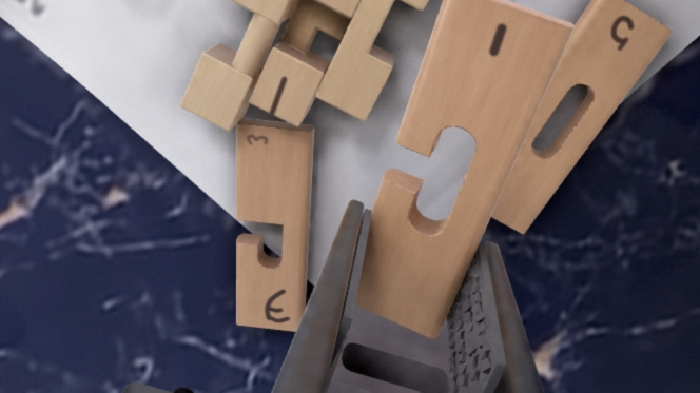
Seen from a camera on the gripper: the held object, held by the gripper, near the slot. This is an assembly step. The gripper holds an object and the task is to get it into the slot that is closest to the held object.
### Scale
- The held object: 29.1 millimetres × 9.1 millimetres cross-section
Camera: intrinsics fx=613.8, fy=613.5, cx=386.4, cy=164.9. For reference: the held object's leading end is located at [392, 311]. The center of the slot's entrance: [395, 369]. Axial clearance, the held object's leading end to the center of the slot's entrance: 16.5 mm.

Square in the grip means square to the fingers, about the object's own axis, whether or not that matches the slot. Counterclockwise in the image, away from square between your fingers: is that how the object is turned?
No
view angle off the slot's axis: 52°
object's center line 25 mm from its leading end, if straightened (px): [420, 237]
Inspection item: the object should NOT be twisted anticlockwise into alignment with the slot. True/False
False
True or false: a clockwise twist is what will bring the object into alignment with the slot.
False
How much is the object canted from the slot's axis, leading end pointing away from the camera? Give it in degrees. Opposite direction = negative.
4
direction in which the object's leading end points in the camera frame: [-0.29, 0.86, 0.43]
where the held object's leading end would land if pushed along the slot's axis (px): [375, 356]
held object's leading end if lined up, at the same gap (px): [413, 324]
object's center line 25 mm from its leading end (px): [419, 240]
